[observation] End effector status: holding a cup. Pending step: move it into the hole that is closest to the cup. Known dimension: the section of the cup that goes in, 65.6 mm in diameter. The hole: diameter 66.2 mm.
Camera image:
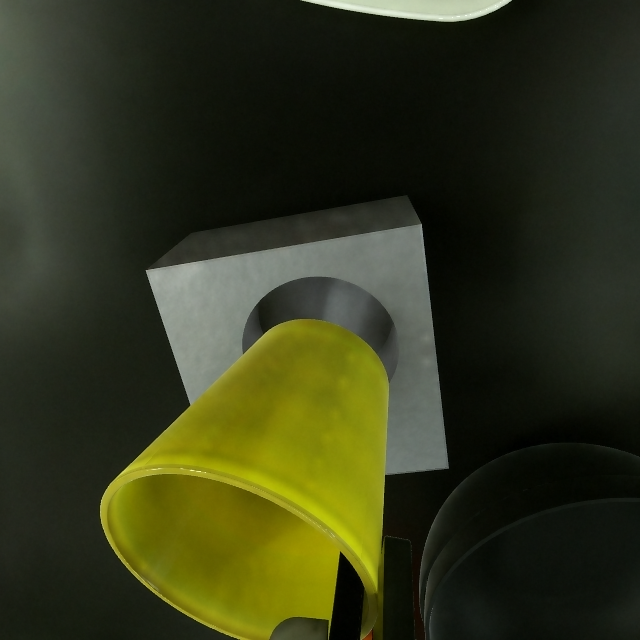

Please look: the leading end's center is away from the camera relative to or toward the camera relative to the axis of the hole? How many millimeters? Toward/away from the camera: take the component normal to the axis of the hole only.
1.9 mm away
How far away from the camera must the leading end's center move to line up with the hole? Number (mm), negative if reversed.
-1.9
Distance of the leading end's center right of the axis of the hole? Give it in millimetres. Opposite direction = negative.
1.4
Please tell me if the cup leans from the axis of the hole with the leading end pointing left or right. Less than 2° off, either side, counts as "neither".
Right
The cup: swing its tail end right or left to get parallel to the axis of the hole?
Right
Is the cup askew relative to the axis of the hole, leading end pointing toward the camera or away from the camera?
Toward
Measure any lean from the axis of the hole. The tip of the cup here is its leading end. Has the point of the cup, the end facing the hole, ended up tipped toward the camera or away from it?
Toward the camera
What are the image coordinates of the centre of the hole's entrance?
[319, 351]
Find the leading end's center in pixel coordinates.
[320, 375]
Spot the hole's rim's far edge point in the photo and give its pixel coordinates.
[310, 416]
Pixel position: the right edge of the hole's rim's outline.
[397, 362]
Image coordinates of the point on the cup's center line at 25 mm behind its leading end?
[300, 419]
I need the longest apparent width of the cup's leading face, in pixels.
140
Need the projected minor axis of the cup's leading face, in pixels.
102
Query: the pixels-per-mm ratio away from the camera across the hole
2.1
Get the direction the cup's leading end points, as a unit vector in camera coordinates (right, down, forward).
[0.28, -0.54, 0.79]
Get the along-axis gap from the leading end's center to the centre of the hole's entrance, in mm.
17.2
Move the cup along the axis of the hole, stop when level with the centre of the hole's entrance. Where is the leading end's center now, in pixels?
[322, 355]
